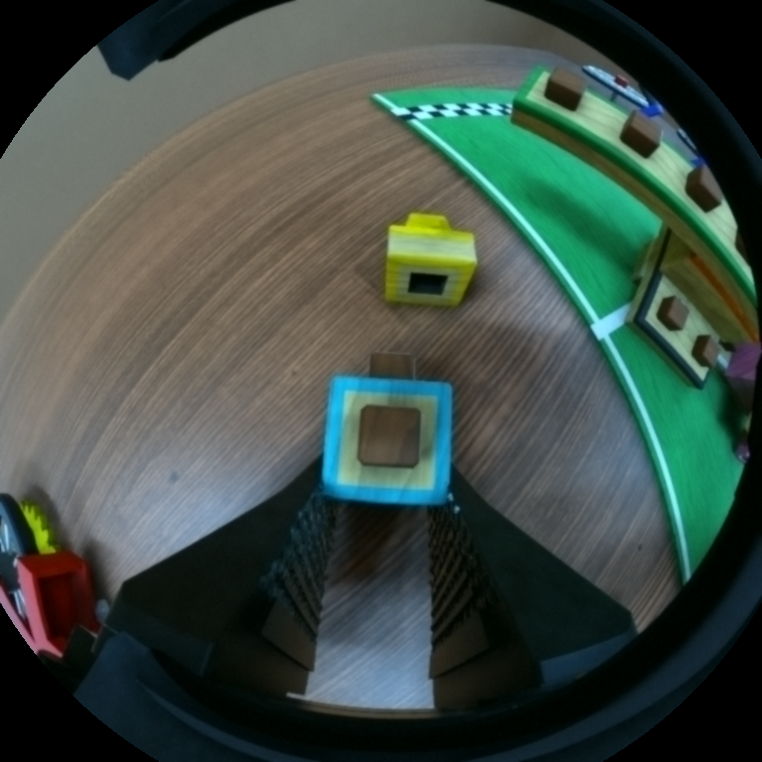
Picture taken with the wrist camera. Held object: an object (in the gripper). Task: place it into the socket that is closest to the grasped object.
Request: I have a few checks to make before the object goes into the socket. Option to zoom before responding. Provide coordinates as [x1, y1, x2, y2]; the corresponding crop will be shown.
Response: [260, 200, 600, 540]
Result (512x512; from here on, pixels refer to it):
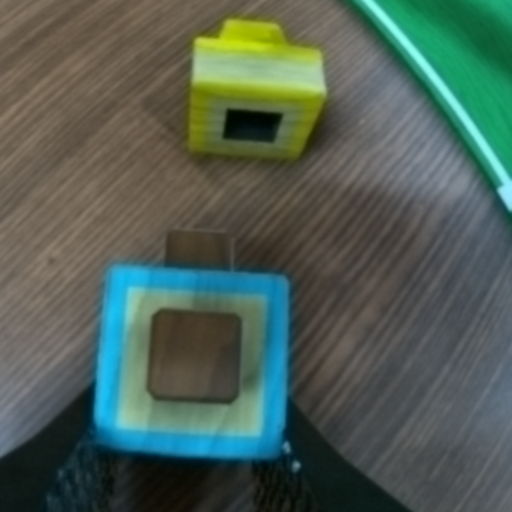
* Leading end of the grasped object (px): [199, 238]
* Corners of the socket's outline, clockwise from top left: [226, 108], [284, 113], [274, 143], [221, 139]
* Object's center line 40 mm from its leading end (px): [187, 434]
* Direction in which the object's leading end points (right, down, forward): [0.06, -0.96, 0.28]
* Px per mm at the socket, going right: 3.9
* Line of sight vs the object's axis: 70 degrees
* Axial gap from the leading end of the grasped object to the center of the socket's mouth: 33.4 mm
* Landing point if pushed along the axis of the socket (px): [204, 109]
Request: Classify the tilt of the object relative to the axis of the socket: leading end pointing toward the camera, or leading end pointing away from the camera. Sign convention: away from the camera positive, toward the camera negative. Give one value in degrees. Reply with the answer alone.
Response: 0
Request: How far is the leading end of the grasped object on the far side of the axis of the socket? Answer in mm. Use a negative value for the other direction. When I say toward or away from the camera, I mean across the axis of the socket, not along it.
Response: -7.2
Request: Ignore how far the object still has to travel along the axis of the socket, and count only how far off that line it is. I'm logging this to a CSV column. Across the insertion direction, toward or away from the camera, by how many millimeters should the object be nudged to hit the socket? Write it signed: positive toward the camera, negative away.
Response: -7.2
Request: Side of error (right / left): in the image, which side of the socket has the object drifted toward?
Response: Left
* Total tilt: 0 degrees
